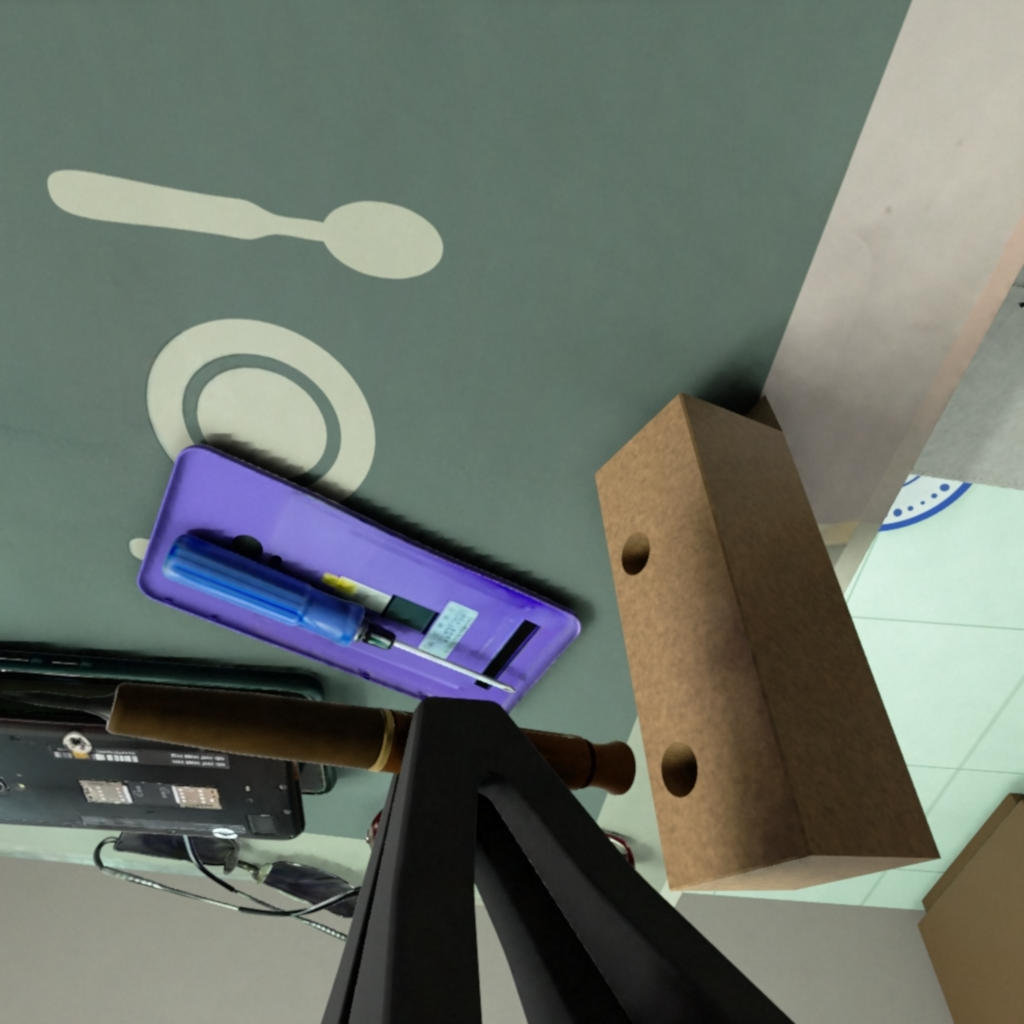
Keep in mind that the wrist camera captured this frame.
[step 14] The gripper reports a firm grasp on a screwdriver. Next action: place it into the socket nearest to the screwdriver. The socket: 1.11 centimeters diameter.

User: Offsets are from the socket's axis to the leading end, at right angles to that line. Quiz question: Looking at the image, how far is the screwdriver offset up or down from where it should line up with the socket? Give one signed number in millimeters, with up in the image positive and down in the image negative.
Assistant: -0.8 mm
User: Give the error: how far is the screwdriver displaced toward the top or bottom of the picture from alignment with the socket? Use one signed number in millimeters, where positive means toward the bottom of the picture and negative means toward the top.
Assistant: +0.8 mm
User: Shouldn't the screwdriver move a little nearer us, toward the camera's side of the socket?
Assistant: No
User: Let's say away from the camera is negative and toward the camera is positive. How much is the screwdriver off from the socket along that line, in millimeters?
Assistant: +9.4 mm
